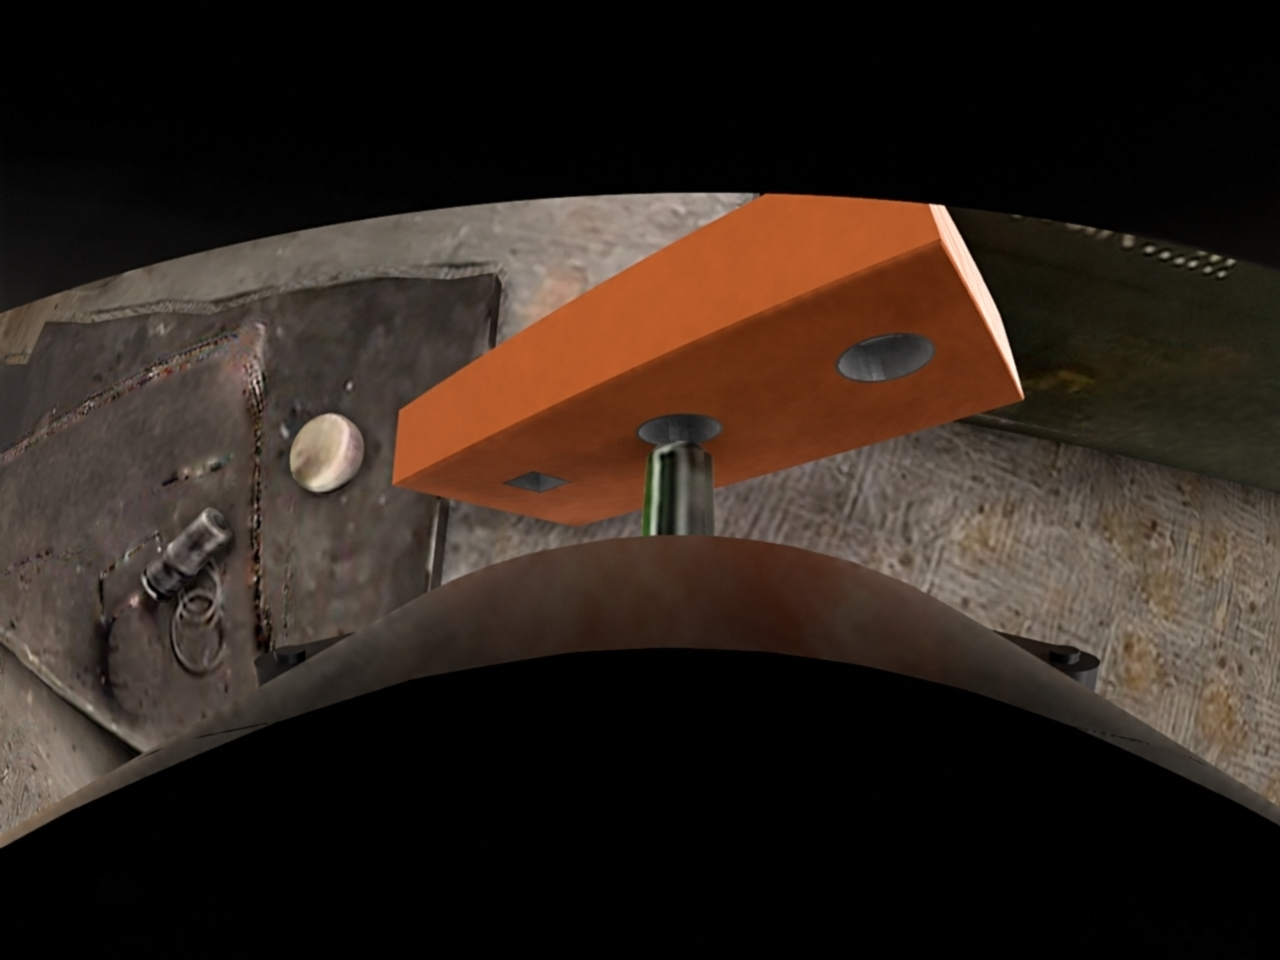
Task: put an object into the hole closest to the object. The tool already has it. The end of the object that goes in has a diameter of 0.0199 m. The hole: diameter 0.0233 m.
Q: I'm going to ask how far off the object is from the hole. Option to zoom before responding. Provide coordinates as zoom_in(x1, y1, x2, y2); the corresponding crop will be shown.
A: zoom_in(580, 380, 760, 560)
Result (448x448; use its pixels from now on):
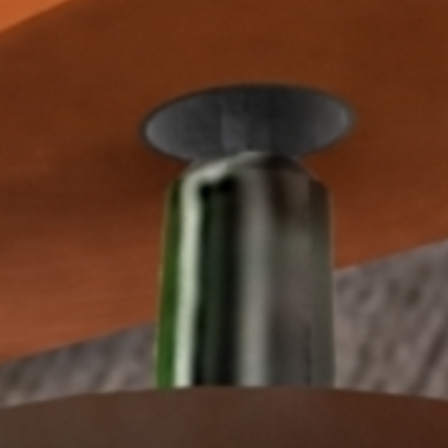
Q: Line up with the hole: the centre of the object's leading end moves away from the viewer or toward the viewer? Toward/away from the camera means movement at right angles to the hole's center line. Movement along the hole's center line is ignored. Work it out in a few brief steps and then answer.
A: Leading end at [248, 170], hole at [247, 127]
Gap along the axis ≈ 3.9 mm
Pushed straight in, it lands at [246, 140]
Its miss has a component of 12.6 px away from the viewer
Scale that way ≈ 3.17 px/mm
Offset = 12.6 / 3.17 = 4.0 mm
Final answer: toward
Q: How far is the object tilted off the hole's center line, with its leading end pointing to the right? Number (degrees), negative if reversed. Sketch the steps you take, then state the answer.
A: Leading end at [248, 170]
20 mm back along its center line: [246, 336]
If it were straight, that would be at [258, 334]
The difference has a component of 12.2 px to the left
At about 8.72 px/mm, that's 12.2 / 8.72 = 1.4 mm
Its tail end leans asin(1.4 / 20) = 4° that way, so its leading end points to the right
Final answer: 4
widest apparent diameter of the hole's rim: 201 px
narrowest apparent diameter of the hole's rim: 76 px
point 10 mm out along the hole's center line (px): [252, 208]
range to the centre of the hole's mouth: 18.6 cm
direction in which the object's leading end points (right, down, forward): [0.03, -0.96, 0.27]
